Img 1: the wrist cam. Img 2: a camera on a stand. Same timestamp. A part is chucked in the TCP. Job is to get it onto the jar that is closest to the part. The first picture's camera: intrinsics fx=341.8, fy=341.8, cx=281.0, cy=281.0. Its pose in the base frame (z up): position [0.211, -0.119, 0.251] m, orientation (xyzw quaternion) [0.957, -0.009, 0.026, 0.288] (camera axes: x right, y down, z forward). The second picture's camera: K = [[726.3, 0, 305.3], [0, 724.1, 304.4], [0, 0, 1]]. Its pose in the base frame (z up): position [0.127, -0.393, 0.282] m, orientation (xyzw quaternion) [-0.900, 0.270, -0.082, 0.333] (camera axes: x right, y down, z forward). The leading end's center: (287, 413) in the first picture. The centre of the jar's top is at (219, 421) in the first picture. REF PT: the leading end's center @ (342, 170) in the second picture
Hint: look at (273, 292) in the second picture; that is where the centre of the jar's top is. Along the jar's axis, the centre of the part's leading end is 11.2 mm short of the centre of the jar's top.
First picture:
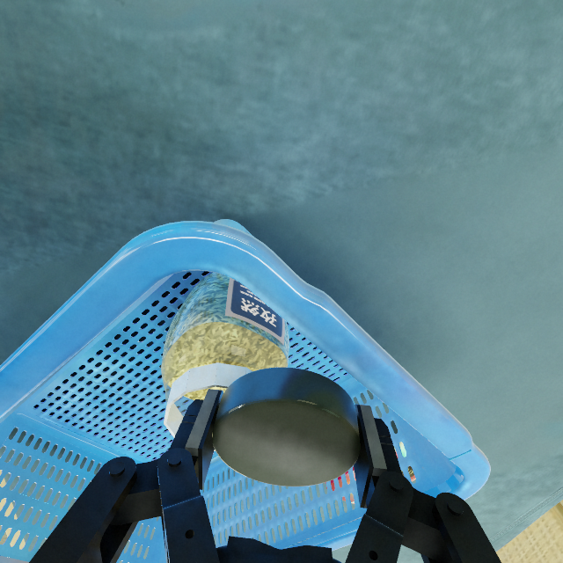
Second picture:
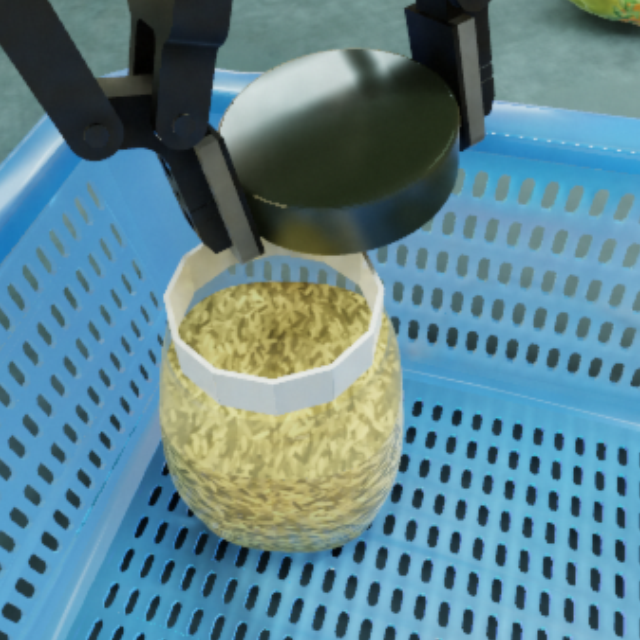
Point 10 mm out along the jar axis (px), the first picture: (217, 439)
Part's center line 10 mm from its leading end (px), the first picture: (286, 432)
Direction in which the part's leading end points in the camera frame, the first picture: [0.08, -0.54, 0.84]
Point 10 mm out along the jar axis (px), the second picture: (270, 266)
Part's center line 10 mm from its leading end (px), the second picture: (337, 142)
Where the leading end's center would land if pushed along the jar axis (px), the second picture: (341, 200)
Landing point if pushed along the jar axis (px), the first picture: (285, 394)

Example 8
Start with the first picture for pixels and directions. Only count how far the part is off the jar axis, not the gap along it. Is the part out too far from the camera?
No

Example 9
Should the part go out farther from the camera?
Yes

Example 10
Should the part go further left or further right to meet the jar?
left

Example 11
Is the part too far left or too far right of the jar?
right

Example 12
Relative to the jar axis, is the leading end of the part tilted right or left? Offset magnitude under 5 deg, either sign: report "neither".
Right

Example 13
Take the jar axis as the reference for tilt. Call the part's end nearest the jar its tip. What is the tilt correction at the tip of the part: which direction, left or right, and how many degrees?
Left, 8°
